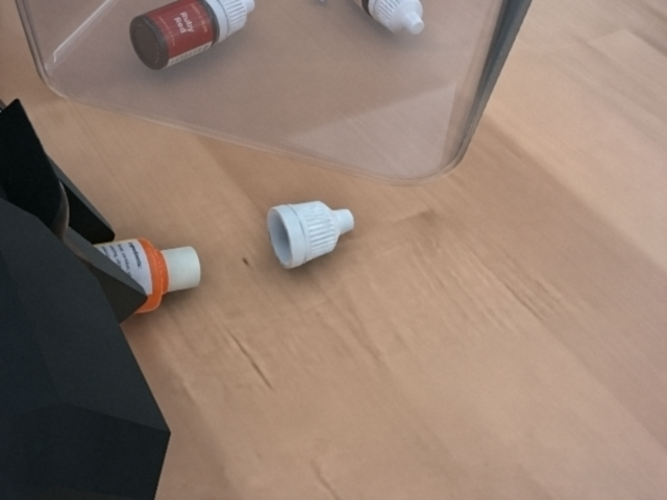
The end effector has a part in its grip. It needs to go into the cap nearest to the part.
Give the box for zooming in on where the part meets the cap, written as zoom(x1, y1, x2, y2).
zoom(80, 100, 350, 370)
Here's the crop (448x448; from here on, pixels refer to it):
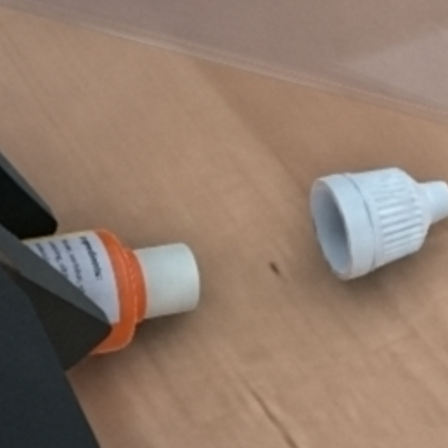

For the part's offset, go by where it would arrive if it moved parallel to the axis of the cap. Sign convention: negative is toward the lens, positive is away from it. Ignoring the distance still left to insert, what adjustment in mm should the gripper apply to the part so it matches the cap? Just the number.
-3.4
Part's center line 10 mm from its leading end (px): (125, 286)
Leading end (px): (186, 276)
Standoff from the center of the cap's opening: 24.2 mm
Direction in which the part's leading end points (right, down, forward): [0.85, -0.15, 0.51]

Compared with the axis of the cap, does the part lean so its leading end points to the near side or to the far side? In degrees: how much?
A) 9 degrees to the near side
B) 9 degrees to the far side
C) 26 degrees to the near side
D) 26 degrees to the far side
B

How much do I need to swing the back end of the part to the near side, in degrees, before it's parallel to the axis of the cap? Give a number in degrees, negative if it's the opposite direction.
-9

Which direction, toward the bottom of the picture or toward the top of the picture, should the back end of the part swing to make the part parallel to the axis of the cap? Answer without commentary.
Down

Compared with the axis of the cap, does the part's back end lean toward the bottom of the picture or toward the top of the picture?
Up
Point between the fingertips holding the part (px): (56, 299)
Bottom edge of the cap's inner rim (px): (342, 272)
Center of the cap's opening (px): (330, 229)
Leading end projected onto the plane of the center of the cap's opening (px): (325, 237)
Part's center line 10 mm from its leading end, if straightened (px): (125, 293)
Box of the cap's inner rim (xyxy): [312, 187, 348, 272]
